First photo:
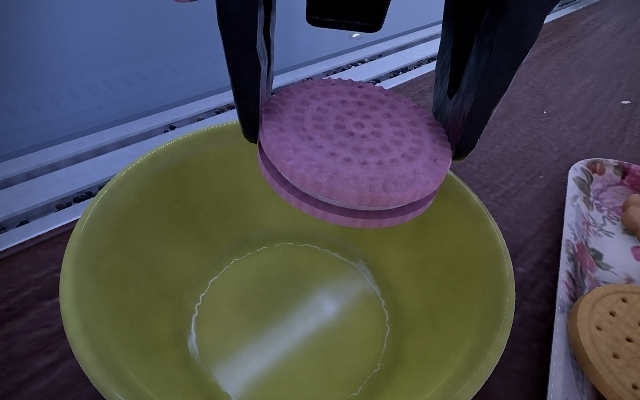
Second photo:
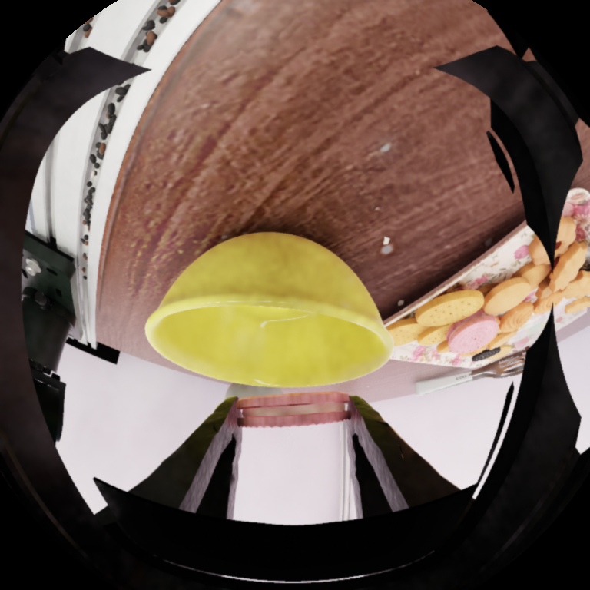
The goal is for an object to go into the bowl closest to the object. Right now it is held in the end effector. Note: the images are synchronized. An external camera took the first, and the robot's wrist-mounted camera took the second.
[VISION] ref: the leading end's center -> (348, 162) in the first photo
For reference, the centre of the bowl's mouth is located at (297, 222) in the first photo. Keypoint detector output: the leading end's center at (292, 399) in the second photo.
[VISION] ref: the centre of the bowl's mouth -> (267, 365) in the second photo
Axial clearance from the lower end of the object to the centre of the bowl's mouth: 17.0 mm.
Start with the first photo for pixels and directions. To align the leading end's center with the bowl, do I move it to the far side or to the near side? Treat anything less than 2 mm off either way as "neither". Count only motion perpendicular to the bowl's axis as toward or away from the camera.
Near side
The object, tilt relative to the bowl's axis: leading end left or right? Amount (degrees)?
Left, 5°
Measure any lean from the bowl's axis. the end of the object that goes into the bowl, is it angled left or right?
left
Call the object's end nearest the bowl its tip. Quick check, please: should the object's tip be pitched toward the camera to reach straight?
Yes
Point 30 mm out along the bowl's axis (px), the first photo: (301, 128)
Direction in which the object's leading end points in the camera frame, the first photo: [-0.16, 0.70, 0.69]
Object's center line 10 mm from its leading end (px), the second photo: (294, 421)
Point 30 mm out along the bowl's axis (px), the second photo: (264, 427)
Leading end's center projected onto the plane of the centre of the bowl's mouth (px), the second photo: (293, 361)
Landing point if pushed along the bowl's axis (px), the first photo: (341, 209)
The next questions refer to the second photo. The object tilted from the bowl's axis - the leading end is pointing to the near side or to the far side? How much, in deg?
Near side, 3°
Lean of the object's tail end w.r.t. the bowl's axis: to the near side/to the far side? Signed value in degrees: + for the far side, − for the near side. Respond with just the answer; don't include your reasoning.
3
